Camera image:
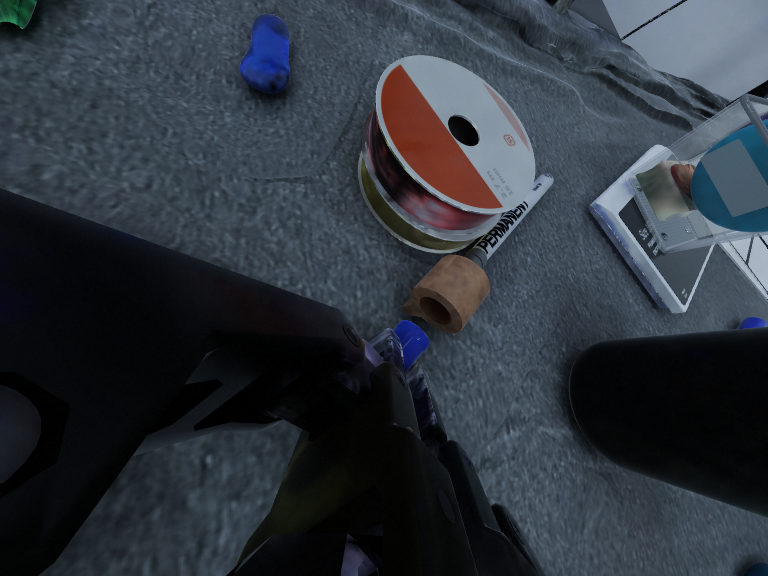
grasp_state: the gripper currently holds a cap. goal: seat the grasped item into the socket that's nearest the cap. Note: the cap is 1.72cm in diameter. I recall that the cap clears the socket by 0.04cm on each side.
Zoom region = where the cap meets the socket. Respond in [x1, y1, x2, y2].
[380, 280, 480, 380]
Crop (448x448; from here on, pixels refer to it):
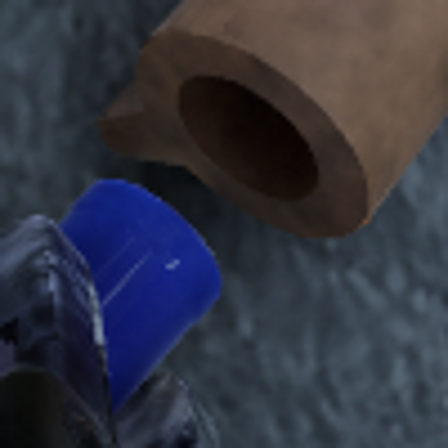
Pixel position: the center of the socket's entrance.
[245, 139]
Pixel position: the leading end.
[157, 236]
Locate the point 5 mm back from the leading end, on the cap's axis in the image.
[127, 269]
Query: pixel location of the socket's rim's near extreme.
[273, 105]
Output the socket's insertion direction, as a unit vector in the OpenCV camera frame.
[0.65, -0.63, 0.42]
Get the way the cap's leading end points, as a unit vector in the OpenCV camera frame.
[0.66, -0.62, 0.42]
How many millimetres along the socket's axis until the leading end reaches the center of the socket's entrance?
15 mm
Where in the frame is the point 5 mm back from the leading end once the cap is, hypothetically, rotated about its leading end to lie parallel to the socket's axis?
[128, 270]
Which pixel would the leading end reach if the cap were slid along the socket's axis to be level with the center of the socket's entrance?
[237, 142]
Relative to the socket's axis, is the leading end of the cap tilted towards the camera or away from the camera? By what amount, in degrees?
0.3° away
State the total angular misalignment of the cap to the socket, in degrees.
1.1
